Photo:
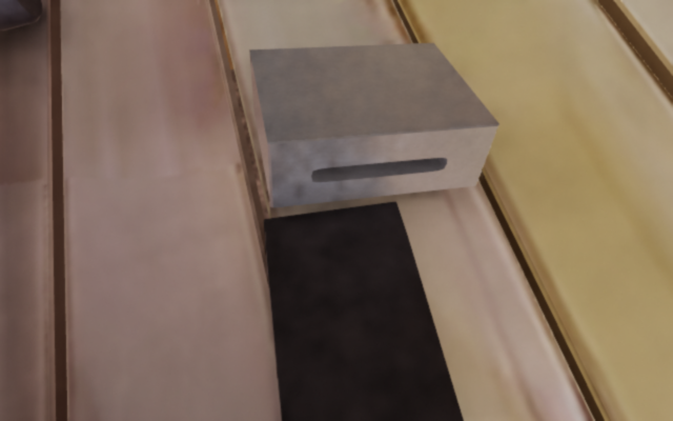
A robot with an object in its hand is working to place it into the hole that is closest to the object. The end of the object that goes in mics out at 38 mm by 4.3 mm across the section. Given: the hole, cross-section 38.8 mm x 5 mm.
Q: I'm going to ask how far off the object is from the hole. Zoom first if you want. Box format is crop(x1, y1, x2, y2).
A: crop(140, 81, 480, 421)
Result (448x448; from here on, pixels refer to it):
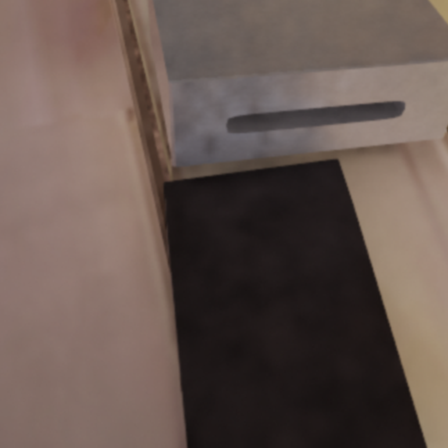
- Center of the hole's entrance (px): (318, 117)
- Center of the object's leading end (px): (251, 170)
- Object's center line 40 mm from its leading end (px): (286, 344)
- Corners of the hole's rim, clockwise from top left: (226, 116), (407, 99), (402, 117), (225, 135)
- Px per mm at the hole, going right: 4.9
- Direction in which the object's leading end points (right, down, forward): [-0.16, -0.74, 0.65]
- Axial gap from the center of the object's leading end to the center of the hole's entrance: 0.2 cm
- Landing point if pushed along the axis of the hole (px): (250, 165)
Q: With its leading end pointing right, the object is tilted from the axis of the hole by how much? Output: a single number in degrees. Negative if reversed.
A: 4
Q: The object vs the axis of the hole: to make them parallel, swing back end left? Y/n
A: No
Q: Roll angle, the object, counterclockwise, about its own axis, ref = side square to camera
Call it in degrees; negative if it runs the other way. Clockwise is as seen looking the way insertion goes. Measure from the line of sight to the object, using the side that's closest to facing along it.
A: -5
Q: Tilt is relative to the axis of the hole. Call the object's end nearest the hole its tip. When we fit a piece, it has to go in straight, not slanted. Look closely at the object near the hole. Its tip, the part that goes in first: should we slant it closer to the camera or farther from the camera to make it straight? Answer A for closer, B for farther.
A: B
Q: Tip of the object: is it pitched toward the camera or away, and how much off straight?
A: Toward, 2°
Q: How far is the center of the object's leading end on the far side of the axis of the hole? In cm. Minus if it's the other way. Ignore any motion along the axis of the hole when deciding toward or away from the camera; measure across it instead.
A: 0.7
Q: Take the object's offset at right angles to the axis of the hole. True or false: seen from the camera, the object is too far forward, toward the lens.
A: False
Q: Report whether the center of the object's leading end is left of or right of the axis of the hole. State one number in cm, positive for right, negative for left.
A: -1.7
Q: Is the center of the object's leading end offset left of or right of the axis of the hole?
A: Left
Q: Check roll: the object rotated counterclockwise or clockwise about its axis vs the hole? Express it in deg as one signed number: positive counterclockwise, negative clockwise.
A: 6
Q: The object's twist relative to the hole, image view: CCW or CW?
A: CCW
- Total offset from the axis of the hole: 1.8 cm
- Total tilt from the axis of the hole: 5°
